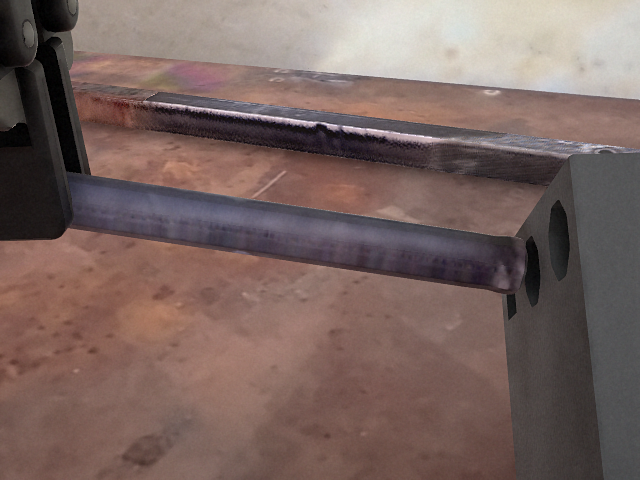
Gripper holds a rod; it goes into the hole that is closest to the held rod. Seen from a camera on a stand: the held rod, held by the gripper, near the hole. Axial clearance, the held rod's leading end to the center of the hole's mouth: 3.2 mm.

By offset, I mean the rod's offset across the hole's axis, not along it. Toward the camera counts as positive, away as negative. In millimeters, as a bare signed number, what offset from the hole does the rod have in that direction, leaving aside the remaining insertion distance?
5.5
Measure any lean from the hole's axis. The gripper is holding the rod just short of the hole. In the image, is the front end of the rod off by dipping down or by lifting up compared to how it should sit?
down
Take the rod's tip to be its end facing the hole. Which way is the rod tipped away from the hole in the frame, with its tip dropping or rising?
dropping
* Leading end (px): (522, 267)
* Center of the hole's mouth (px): (531, 271)
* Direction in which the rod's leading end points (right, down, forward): [0.99, 0.15, 0.00]
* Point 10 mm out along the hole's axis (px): (488, 272)
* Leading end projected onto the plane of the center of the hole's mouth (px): (537, 267)
